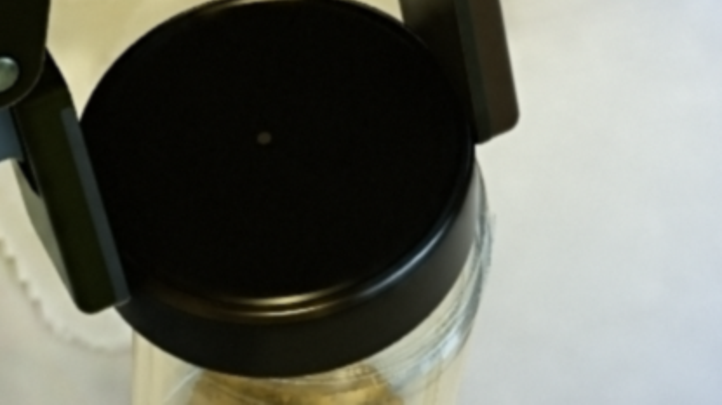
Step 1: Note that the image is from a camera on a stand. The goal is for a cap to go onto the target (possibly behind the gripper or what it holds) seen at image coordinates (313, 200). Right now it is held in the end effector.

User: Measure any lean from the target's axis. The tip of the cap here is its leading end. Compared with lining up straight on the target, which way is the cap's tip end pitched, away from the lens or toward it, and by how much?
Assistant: Toward the lens, 7°

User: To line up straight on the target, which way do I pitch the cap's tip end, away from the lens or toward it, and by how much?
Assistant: Away from the lens, 7°

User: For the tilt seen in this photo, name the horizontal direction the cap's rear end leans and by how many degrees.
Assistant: Left, 6°

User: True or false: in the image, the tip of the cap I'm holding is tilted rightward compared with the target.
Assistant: True

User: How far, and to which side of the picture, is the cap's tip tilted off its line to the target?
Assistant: 6° to the right

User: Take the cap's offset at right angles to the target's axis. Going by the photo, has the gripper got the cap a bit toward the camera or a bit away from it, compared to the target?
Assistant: A bit toward the camera, 3.8 mm.

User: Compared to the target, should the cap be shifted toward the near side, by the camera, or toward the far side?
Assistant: Toward the far side, 3.8 mm.

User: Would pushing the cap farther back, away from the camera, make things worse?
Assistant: No

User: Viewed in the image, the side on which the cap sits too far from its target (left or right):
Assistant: Left

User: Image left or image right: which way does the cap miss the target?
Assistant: Image left

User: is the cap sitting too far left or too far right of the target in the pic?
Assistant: too far left
